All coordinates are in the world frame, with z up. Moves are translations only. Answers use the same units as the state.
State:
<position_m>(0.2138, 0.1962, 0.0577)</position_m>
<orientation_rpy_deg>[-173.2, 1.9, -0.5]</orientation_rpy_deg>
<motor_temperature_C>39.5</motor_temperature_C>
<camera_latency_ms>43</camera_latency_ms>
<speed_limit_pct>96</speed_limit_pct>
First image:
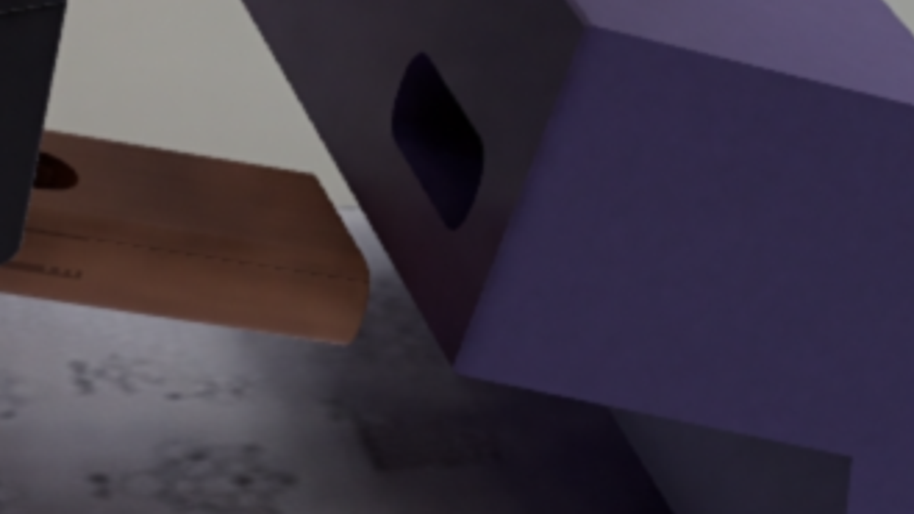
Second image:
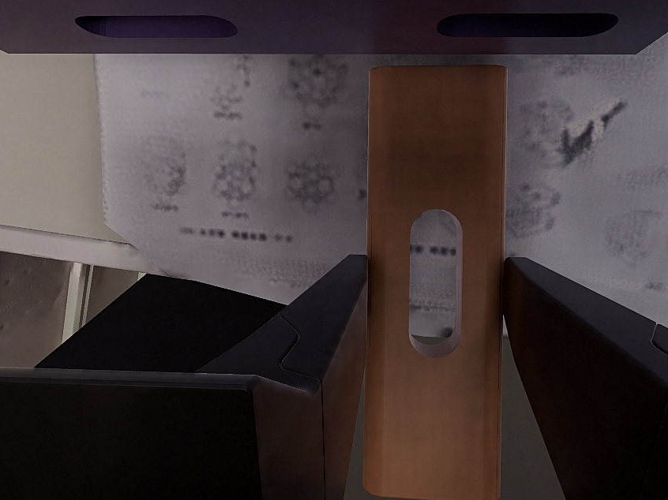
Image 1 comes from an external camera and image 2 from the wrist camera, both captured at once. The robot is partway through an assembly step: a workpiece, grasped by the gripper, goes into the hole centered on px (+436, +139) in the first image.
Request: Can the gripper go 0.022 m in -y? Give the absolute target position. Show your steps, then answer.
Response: Now at (0.2138, 0.1962, 0.0577)
Move by (0.0000, -0.0220, 0.0000)
x: 0.2138 + 0.0000 = 0.2138
y: 0.1962 - 0.0220 = 0.1742
z: 0.0577 + 0.0000 = 0.0577
Final answer: (0.2138, 0.1742, 0.0577)
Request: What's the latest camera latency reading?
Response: 43 ms
